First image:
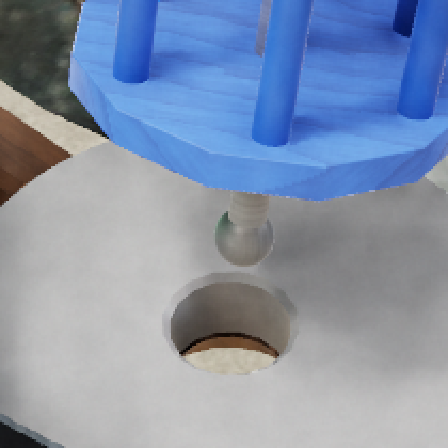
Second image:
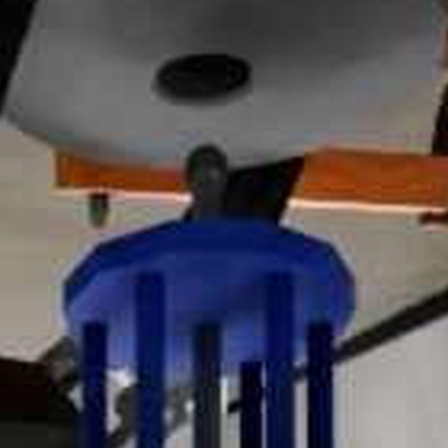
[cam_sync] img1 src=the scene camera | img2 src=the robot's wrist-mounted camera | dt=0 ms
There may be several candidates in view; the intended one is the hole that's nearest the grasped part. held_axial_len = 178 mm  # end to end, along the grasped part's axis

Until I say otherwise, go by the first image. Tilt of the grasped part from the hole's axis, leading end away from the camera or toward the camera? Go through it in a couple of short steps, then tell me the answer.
Leading end at [240, 260]
30 mm back along its center line: [272, 65]
If it were straight, that would be at [243, 93]
The difference has a component of 34.0 px away from the camera
At about 5.59 px/mm, that's 34.0 / 5.59 = 6.1 mm
Its back end leans asin(6.1 / 30) = 12° that way, so its leading end points toward the camera
Answer: toward
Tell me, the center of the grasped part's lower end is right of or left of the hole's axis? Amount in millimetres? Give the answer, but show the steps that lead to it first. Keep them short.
Leading end at [240, 260], hole at [230, 323]
Gap along the axis ≈ 11.4 mm
Pushed straight in, it lands at [239, 316]
Its miss has a component of 8.6 px right
Scale that way ≈ 7.31 px/mm
Offset = 8.6 / 7.31 = 1.2 mm
Answer: right, 1.2 mm
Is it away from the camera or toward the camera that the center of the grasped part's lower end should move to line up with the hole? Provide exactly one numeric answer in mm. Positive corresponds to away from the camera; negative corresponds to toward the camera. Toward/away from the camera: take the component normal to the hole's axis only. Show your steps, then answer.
The first image: leading end at [240, 260], hole at [230, 323]
The second image: leading end at [206, 149], hole at [204, 81]
Let g be the gap along the axis, d the offset away from the first image's camera, and s the offset to the right in the first image
s ≈ 1.2 mm
In the first image it looks 8.3 mm out along the axis: 0.65 g + 0.76 d = 8.3
In the second image it looks 9.7 mm out along the axis: 0.91 g - 0.36 d - 0.2 s = 9.7
Solving: g = 11.4 mm, d = 1.2 mm
Answer: -1.2
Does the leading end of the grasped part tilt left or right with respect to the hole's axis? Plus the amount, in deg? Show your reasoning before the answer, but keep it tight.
Leading end at [240, 260]
30 mm back along its center line: [272, 65]
If it were straight, that would be at [243, 93]
The difference has a component of 29.0 px right
At about 8.24 px/mm, that's 29.0 / 8.24 = 3.5 mm
Its back end leans asin(3.5 / 30) = 7° that way, so its leading end points left
Answer: left, 7°
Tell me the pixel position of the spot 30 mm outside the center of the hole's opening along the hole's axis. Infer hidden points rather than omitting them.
[232, 168]
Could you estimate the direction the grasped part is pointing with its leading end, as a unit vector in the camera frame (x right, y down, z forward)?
[-0.09, 0.78, 0.62]
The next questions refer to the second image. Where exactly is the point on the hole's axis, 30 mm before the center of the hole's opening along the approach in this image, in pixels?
[203, 264]
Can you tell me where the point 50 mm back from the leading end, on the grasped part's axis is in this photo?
[207, 429]
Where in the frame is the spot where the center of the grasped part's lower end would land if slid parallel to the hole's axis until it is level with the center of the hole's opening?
[206, 77]
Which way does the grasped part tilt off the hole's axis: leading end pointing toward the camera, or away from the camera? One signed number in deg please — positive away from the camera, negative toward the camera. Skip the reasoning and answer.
14
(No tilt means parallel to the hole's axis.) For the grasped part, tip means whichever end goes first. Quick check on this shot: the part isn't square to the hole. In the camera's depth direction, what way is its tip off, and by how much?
Away from the camera, 14°
